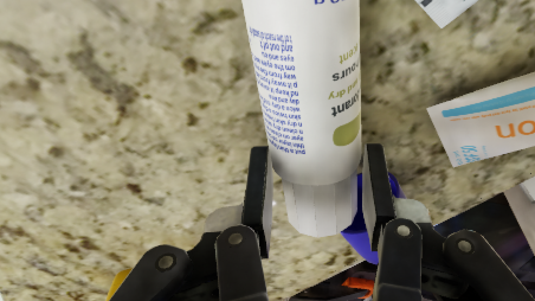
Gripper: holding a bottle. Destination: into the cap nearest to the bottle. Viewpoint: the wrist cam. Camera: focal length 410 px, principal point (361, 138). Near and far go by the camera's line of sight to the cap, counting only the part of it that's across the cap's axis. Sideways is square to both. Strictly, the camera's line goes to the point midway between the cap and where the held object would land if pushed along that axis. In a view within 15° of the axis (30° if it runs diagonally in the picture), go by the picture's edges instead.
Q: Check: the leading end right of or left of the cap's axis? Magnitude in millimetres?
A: Left, 18.3 mm

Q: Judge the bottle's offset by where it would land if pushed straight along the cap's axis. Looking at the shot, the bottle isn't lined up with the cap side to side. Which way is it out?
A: Left
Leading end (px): (322, 209)
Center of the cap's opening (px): (364, 200)
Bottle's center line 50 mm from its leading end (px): (314, 122)
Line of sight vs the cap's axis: 43 deg
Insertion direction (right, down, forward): [0.40, 0.66, 0.64]
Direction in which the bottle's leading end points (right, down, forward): [0.00, 0.78, 0.62]
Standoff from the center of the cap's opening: 11.7 mm
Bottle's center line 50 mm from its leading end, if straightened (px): (263, 138)
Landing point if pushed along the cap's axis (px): (333, 222)
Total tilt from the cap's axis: 24 deg
